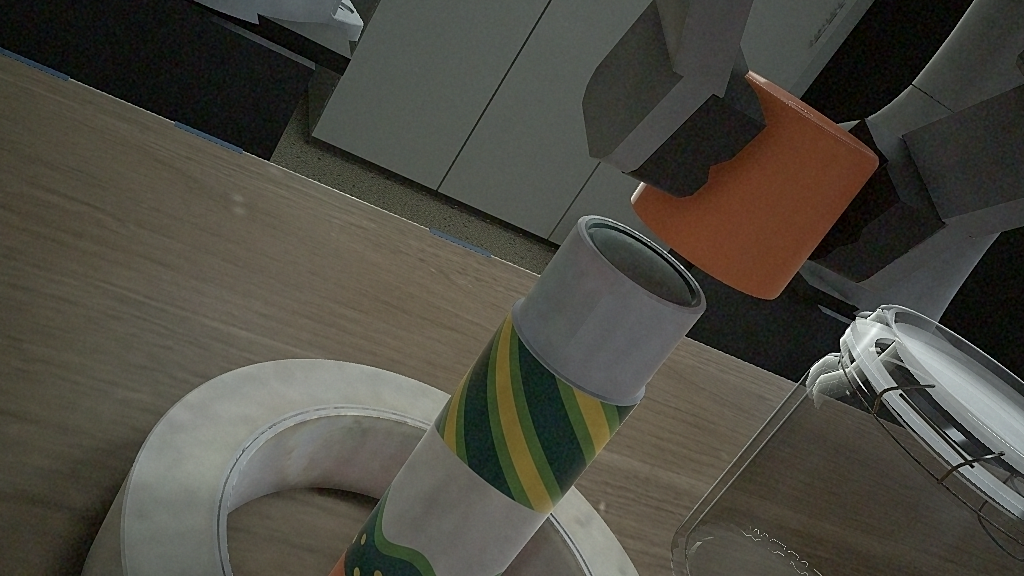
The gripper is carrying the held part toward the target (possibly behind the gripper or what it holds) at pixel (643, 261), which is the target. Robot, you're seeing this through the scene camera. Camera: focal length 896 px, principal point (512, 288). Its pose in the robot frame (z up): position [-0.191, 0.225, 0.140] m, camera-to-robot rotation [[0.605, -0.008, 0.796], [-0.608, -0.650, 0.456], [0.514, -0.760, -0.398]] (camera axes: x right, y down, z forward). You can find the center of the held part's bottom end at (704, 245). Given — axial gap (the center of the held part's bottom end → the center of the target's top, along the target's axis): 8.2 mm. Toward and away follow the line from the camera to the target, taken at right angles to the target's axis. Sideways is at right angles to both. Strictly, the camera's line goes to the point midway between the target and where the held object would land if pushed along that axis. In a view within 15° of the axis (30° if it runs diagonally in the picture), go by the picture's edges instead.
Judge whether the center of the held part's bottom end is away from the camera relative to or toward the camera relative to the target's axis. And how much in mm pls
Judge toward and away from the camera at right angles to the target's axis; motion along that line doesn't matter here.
1.5 mm toward

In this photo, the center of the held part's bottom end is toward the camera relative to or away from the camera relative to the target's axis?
toward

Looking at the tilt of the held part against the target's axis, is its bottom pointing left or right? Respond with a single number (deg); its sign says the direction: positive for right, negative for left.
2

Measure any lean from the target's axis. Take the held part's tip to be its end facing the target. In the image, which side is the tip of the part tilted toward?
Right

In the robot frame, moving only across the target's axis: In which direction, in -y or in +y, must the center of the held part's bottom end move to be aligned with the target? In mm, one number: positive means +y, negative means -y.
6.0

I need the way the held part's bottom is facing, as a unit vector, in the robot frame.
[-0.01, -0.04, -1.00]

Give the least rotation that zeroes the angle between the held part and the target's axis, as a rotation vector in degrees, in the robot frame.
[2, 0, 0]

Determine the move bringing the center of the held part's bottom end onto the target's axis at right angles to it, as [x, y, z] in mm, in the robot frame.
[-0.9, 6.0, 0.0]

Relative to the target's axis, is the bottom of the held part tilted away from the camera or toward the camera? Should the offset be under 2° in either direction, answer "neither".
neither
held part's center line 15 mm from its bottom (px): (763, 162)
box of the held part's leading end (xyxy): [630, 194, 778, 299]
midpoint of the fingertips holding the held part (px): (725, 205)
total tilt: 2°
